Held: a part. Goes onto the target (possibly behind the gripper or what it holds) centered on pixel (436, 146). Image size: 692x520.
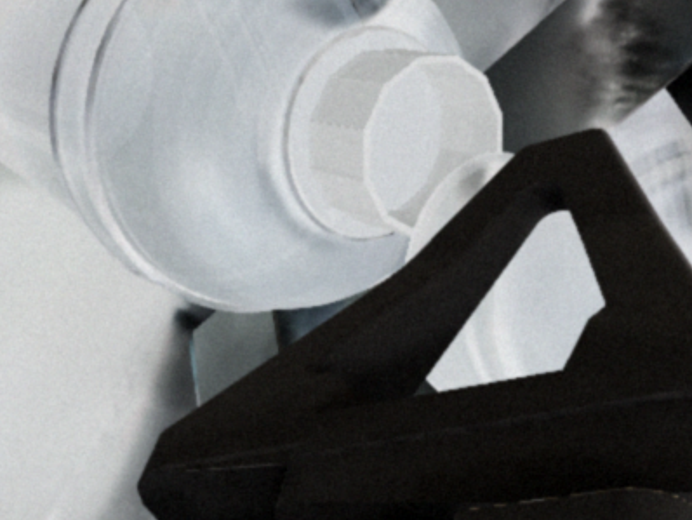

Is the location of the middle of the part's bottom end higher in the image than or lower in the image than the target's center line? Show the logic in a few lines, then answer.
Leading end at x=493, y=277, target at x=436, y=146
Gap along the axis ≈ 30.1 mm
Pushed straight on, it lands at x=384, y=242
Its miss has a component of 106.4 px toward the bottom of the picture
Scale that way ≈ 5.24 px/mm
Offset = 106.4 / 5.24 = 20.3 mm
So: lower
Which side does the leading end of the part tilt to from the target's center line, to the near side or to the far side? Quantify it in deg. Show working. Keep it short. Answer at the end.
If it were straight, the part would be seen about 46° from end-on
It's seen about 49° from end-on
Its back end leans 49 - 46 = 3° to the far side, so its leading end points to the near side
So: 3° to the near side
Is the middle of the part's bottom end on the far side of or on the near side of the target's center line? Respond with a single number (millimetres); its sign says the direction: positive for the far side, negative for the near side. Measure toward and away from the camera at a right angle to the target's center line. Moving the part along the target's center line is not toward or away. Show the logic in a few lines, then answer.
Leading end at x=493, y=277, target at x=436, y=146
Gap along the axis ≈ 30.1 mm
Pushed straight on, it lands at x=384, y=242
Its miss has a component of 26.9 px to the near side
Scale that way ≈ 3.94 px/mm
Offset = 26.9 / 3.94 = 6.8 mm
So: -6.8
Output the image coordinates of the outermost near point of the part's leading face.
x=405, y=259
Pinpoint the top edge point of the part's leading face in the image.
x=516, y=153
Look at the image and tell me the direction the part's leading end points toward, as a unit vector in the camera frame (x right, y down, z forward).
[-0.71, -0.03, 0.70]
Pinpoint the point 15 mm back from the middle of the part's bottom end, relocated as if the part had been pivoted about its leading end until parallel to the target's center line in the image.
x=558, y=297
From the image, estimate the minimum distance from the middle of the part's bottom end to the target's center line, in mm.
21.4
